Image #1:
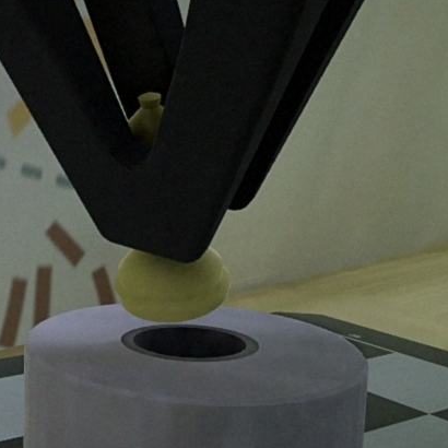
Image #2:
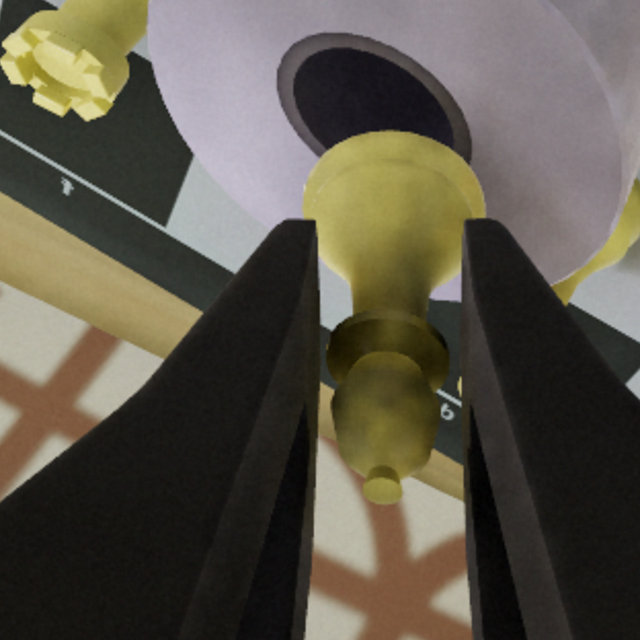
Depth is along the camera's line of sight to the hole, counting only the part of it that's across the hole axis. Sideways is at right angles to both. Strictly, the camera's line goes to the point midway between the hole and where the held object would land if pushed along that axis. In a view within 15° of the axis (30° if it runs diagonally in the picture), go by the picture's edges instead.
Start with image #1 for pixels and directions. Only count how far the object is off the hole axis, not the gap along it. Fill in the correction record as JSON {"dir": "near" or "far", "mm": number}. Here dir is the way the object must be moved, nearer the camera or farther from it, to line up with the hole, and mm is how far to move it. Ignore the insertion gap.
{"dir": "far", "mm": 5.7}
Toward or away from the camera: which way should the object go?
Away from the camera
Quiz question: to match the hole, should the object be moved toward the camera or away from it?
Away from it
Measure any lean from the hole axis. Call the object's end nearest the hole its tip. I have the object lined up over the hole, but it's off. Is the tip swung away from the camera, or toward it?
Away from the camera.
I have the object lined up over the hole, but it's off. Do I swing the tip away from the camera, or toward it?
Toward the camera.
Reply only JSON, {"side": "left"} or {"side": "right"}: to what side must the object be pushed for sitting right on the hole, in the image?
{"side": "right"}
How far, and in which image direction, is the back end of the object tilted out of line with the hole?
4.9° to the left
